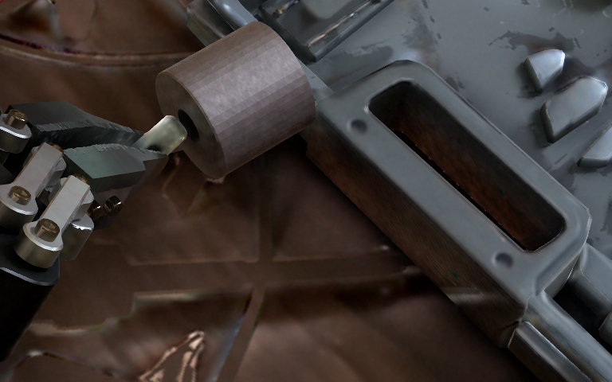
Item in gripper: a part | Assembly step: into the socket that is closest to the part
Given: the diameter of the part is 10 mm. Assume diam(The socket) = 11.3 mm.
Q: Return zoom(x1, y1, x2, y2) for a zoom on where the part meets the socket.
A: zoom(120, 80, 220, 180)
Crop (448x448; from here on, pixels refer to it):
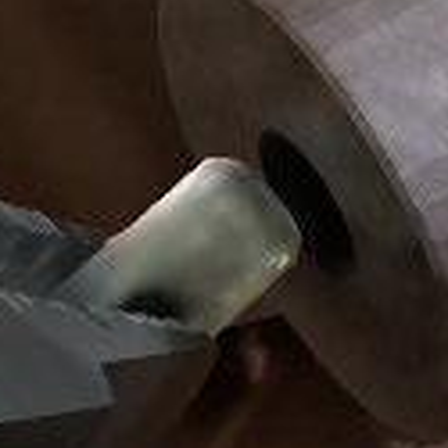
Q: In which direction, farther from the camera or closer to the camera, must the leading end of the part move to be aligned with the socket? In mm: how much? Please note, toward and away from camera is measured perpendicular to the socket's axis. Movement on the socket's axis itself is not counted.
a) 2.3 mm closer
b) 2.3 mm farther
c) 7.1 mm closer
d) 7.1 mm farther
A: a
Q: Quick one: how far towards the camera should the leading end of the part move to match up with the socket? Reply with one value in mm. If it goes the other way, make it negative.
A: 2.3
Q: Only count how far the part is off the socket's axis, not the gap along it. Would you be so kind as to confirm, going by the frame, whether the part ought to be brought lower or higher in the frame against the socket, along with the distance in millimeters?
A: Lower, 1.8 mm
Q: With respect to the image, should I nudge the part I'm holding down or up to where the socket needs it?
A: down
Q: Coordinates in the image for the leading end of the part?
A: (259, 202)
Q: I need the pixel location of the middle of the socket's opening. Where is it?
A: (307, 207)
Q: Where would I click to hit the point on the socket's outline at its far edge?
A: (284, 220)
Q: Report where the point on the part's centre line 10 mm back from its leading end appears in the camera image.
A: (150, 300)
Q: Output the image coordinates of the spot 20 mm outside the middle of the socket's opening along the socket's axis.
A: (51, 354)
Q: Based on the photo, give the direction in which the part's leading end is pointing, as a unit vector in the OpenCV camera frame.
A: [0.68, -0.65, 0.34]
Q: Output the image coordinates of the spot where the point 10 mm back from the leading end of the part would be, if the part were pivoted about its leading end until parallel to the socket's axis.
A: (132, 275)
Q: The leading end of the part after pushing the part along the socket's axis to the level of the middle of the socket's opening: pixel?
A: (284, 188)
